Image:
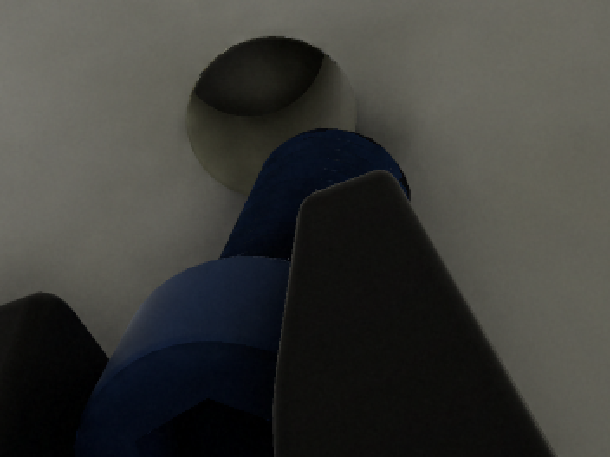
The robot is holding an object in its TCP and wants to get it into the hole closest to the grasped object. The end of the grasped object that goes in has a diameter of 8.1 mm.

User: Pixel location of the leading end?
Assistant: [334, 195]
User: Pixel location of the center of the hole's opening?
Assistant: [271, 118]
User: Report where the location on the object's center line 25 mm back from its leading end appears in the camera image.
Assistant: [239, 441]
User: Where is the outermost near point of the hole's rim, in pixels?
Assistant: [247, 41]
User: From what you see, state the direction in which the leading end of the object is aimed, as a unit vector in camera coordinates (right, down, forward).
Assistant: [0.18, -0.33, 0.93]
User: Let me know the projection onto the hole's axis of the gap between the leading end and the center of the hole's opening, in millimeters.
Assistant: 3.3 mm
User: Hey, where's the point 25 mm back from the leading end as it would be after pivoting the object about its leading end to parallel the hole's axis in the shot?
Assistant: [408, 412]
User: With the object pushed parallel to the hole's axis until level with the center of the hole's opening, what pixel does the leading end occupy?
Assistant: [326, 173]
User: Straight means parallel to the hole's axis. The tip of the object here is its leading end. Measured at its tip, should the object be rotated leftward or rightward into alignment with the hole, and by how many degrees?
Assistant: Leftward, 16°
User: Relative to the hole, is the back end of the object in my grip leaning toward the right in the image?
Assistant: No
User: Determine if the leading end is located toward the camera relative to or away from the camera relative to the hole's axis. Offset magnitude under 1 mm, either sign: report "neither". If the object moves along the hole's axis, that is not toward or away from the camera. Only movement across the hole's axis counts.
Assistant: away
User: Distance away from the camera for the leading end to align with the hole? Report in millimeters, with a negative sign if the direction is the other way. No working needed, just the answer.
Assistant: -4.0
